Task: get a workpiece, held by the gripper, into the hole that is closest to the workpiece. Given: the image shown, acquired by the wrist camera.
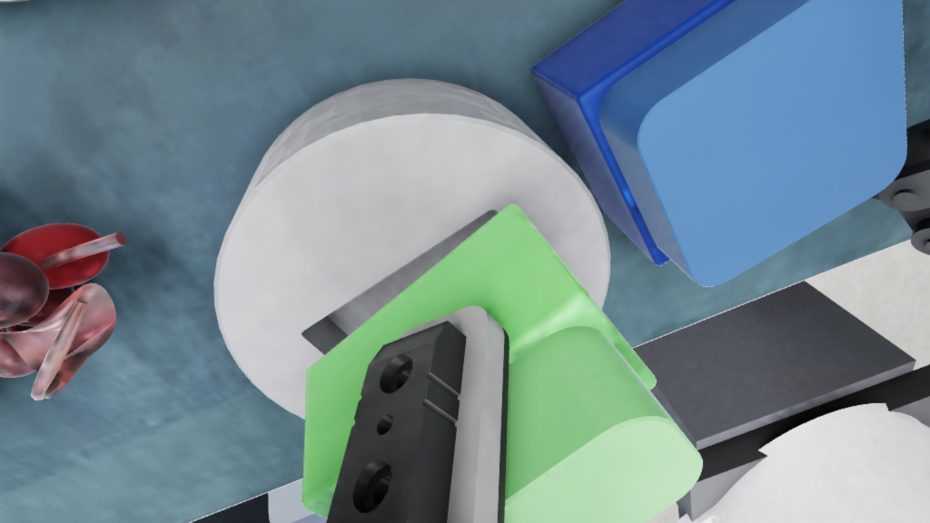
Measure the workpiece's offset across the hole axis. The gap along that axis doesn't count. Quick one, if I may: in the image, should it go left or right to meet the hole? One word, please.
left

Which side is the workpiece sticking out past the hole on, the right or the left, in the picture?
right

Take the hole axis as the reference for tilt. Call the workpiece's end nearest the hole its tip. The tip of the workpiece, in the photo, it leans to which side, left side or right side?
left

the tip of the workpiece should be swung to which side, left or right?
right

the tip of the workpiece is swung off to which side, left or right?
left

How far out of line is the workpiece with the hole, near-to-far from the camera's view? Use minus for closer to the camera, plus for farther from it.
-9 mm

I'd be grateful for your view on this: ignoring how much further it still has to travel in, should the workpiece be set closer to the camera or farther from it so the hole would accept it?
farther

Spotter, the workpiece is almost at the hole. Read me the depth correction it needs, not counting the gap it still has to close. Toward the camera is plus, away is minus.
-9 mm

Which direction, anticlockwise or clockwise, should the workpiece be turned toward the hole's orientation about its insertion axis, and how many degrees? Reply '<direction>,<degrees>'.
clockwise,5.4

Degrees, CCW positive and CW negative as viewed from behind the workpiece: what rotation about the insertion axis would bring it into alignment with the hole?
-5.4°
